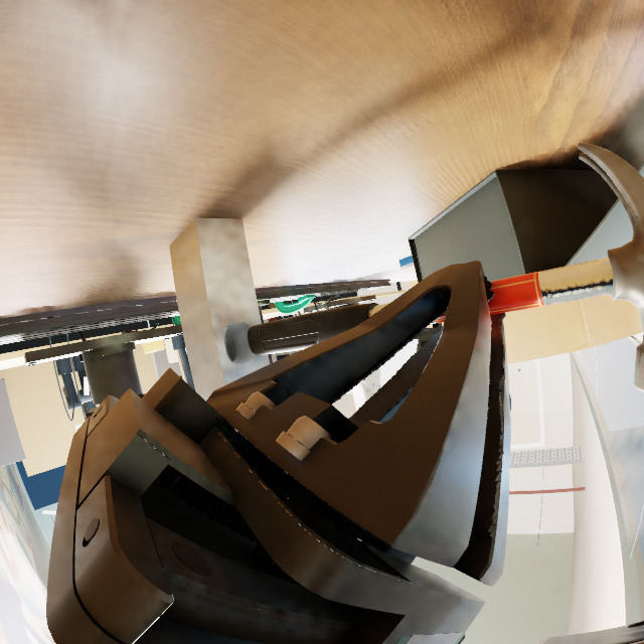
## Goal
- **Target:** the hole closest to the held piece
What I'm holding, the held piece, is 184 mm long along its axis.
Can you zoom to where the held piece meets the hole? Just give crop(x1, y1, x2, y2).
crop(210, 270, 350, 410)
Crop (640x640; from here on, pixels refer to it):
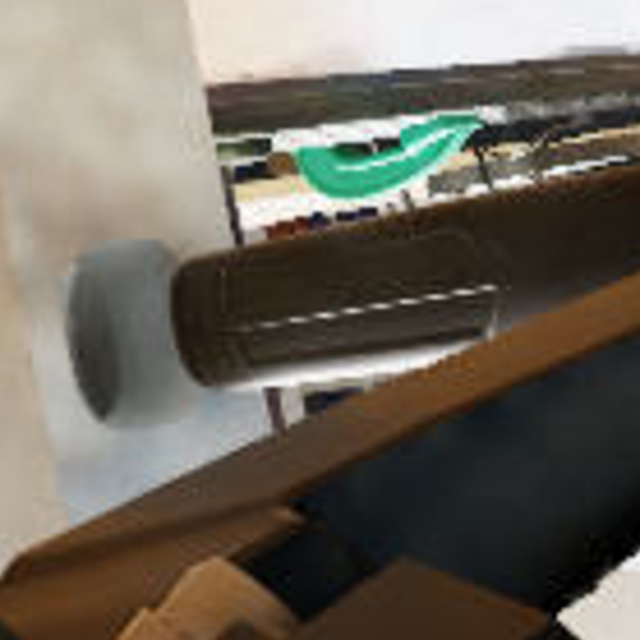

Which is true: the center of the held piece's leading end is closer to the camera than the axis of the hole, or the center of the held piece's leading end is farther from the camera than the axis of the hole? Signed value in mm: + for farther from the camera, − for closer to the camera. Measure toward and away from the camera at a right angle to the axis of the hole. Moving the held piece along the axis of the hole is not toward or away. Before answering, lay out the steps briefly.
Leading end at (202, 324), hole at (136, 334)
Gap along the axis ≈ 0.1 mm
Pushed straight in, it lands at (202, 324)
Its miss has a component of 66.2 px farther from the camera
Scale that way ≈ 7.37 px/mm
Offset = 66.2 / 7.37 = 9.0 mm
Answer: 9.0

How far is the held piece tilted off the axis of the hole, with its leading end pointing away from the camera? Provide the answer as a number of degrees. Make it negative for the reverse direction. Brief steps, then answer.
If it were straight, the held piece would be seen about 32° from end-on
It's seen about 33° from end-on
Its back end leans 33 - 32 = 1° farther from the camera, so its leading end points closer to the camera
Answer: -1
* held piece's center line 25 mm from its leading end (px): (328, 302)
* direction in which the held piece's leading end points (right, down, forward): [-0.69, 0.14, 0.71]
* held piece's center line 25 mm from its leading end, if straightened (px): (325, 302)
